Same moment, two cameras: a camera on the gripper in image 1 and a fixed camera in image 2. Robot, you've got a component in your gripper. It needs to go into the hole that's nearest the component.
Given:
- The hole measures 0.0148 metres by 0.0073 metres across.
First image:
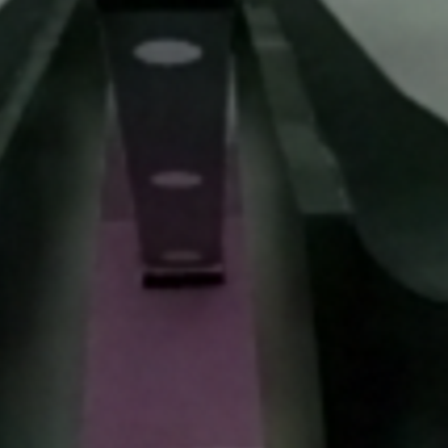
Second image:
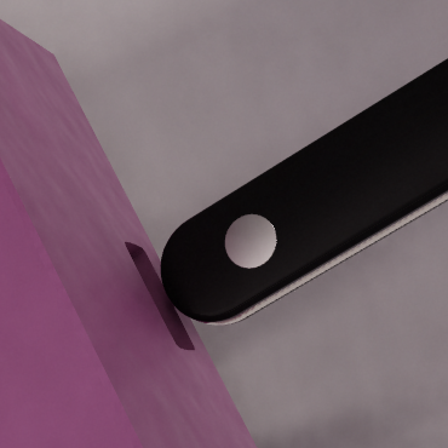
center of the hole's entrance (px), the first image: [181, 266]
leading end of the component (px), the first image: [182, 255]
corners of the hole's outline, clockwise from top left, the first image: [135, 247], [224, 243], [227, 286], [136, 290]
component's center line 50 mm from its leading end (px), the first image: [178, 175]
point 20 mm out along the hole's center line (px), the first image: [177, 232]
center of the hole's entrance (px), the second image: [160, 296]
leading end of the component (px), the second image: [171, 296]
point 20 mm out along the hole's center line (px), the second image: [304, 209]
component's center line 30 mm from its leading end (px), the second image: [389, 165]
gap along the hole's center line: 0.8 mm
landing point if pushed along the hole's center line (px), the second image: [166, 300]
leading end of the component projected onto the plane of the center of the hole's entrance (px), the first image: [182, 256]
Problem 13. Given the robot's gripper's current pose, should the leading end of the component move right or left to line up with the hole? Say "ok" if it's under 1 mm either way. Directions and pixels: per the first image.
ok
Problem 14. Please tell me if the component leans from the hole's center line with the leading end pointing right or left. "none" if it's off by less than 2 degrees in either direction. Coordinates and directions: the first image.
none
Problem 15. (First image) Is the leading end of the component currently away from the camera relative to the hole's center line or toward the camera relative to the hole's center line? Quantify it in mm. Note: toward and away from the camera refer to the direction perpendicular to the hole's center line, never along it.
away, 1.7 mm
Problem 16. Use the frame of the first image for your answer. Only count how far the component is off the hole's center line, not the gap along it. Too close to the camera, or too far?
Too far.
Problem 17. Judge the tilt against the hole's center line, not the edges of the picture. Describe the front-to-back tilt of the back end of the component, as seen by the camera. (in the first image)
Leaning toward the camera
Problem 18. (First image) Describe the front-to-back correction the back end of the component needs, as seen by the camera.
Leaning away from the camera
